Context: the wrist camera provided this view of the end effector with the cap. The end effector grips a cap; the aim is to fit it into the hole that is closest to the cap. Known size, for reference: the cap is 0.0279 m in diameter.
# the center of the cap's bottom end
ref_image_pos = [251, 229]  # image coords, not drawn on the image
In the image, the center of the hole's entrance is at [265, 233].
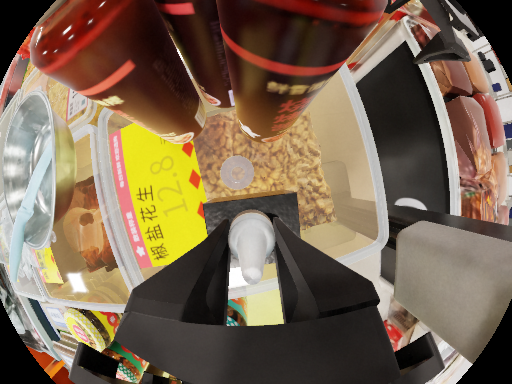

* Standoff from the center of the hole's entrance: 3.2 mm
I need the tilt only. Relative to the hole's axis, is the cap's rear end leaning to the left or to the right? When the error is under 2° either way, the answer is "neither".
neither
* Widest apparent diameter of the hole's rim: 43 px
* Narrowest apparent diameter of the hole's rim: 41 px
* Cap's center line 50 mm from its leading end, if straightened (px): [253, 260]
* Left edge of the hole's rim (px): [243, 233]
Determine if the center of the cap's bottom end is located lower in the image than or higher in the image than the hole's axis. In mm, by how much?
Higher, 3.5 mm
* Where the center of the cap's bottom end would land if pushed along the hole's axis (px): [251, 228]
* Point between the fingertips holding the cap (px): [251, 226]
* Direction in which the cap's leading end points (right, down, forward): [-0.03, -0.12, 0.99]
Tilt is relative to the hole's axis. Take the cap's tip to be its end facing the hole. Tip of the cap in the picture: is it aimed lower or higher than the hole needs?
higher
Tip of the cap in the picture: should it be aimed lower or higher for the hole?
lower
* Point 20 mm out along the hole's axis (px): [268, 242]
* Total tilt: 4.2°
